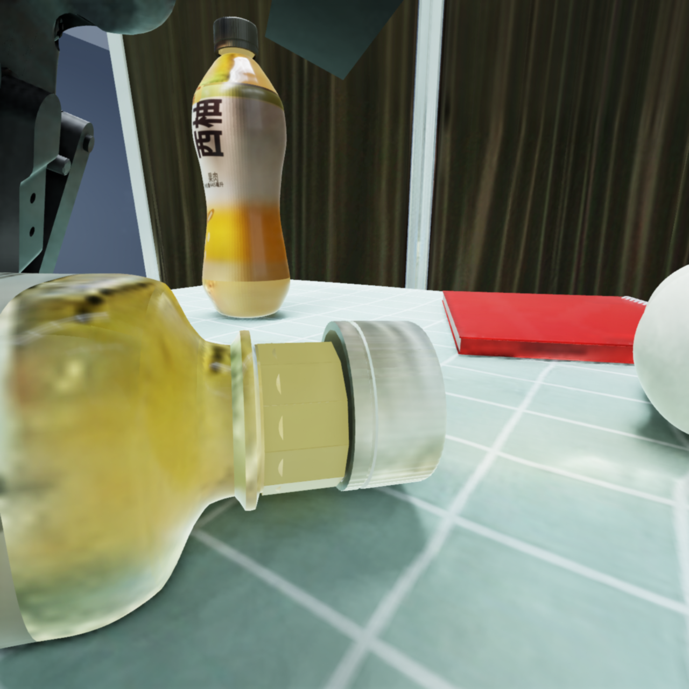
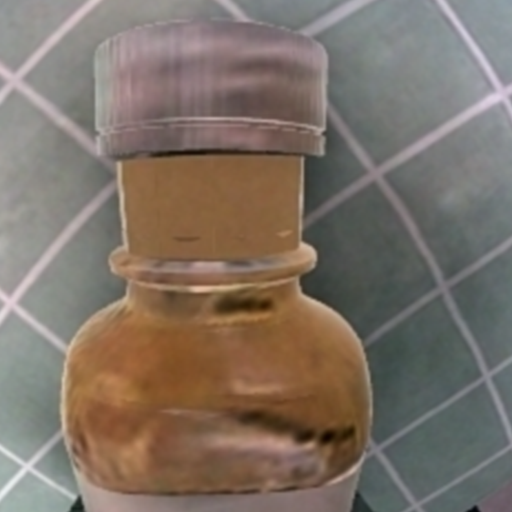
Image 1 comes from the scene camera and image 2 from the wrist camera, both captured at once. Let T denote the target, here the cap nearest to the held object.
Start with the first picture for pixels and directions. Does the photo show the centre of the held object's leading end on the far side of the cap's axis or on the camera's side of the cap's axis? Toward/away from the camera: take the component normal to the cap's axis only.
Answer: Far side
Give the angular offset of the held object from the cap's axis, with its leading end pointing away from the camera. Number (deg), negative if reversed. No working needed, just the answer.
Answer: 1
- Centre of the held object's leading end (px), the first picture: [329, 411]
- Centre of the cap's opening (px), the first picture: [333, 404]
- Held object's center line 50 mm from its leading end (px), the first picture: [107, 427]
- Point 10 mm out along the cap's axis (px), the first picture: [293, 406]
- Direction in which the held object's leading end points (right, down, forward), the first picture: [0.96, -0.03, 0.26]
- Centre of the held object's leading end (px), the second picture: [210, 154]
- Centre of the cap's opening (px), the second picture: [210, 149]
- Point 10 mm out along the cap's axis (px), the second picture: [210, 199]
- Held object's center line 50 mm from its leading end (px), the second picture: [215, 379]
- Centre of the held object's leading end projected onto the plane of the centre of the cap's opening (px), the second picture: [210, 149]
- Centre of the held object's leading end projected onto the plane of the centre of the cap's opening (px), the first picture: [333, 411]
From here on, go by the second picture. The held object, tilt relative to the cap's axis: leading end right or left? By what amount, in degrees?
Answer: Left, 1°
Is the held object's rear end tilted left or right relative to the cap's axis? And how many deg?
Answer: Right, 1°
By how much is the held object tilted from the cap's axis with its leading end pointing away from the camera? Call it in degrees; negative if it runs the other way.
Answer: 0
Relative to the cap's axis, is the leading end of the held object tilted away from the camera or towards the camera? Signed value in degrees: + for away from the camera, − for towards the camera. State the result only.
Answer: 0
